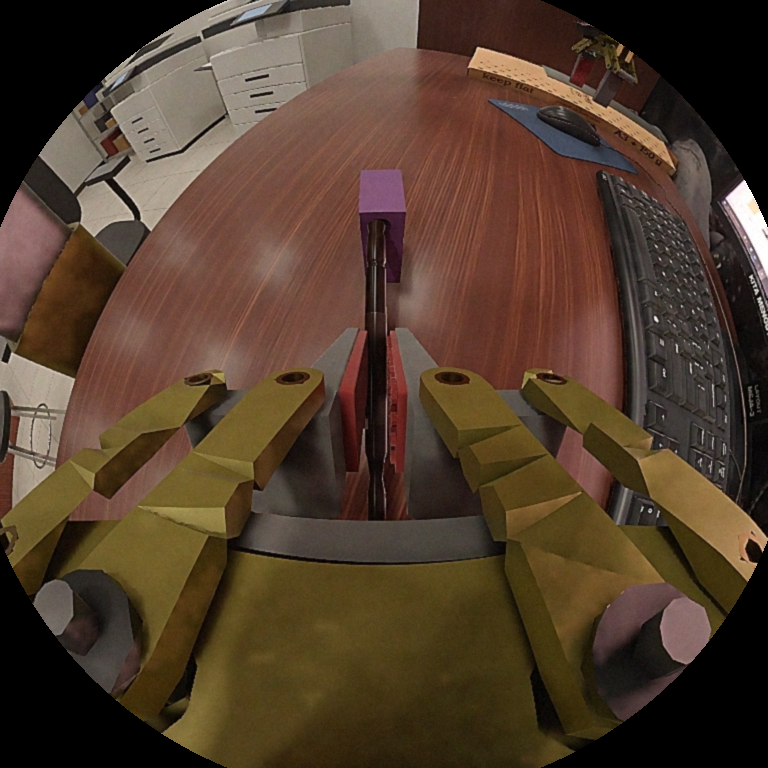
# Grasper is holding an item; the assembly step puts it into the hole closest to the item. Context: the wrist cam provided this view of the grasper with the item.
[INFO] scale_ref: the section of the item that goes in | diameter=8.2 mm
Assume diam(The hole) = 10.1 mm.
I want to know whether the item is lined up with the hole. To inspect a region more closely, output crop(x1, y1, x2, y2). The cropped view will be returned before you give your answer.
crop(340, 190, 440, 290)
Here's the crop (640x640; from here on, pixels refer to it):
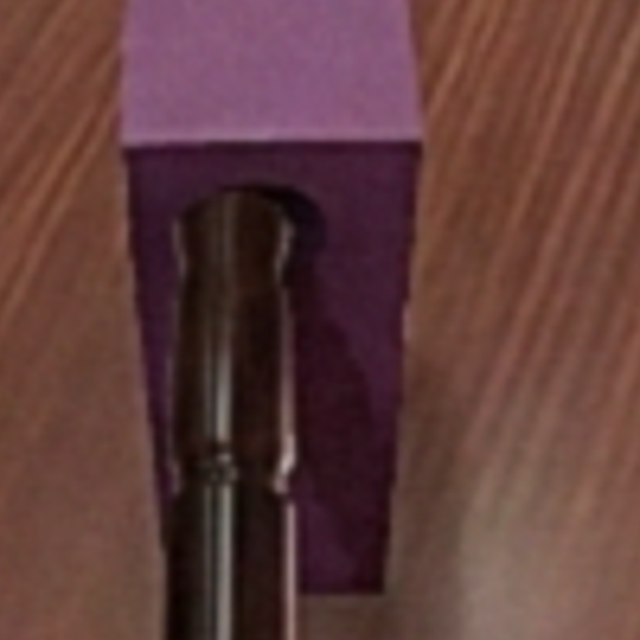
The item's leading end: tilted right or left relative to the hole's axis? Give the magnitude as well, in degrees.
Right, 1°
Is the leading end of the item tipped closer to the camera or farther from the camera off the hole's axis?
Closer
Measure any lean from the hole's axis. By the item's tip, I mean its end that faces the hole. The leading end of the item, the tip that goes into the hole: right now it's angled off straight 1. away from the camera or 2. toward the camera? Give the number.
2
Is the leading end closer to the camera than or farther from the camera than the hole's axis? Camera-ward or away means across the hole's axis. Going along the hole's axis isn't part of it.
Closer
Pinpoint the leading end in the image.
(231, 217)
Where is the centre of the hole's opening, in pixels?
(258, 231)
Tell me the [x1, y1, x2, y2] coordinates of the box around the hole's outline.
[188, 182, 327, 278]
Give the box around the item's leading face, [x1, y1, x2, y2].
[173, 186, 289, 246]
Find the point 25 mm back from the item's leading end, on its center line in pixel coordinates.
(229, 525)
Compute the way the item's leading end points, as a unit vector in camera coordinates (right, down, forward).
[0.00, -1.00, 0.02]
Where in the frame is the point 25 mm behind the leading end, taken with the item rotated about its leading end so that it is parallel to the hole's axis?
(235, 480)
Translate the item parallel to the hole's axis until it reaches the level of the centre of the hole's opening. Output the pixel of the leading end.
(231, 202)
